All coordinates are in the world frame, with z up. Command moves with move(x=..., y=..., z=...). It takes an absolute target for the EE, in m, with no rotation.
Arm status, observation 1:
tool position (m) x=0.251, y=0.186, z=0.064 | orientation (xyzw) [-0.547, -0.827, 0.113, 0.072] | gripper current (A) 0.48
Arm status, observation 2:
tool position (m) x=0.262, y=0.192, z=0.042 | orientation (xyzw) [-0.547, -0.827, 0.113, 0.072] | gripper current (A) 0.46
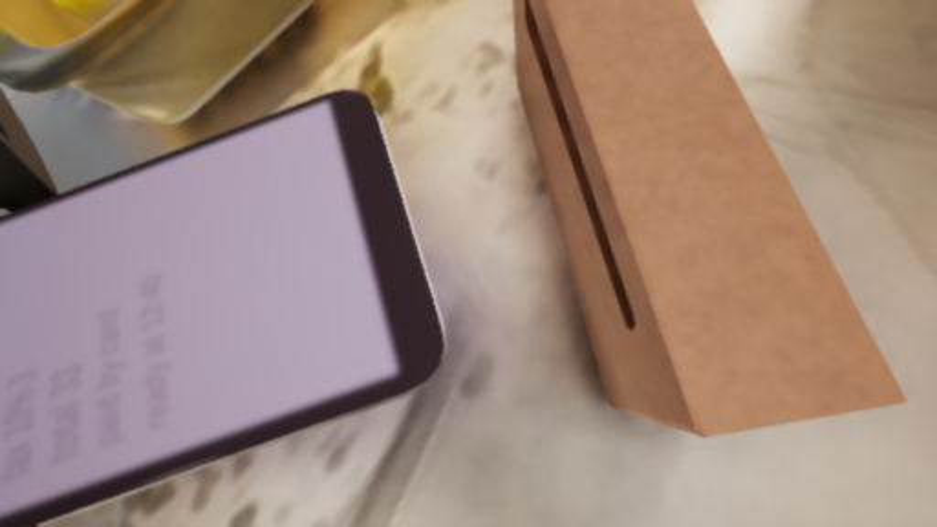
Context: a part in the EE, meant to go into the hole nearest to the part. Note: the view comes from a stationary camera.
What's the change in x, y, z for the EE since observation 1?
x=0.011, y=0.006, z=-0.022

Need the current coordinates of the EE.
x=0.262, y=0.192, z=0.042

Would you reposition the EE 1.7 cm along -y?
move(x=0.262, y=0.175, z=0.042)

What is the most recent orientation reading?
[-0.547, -0.827, 0.113, 0.072]
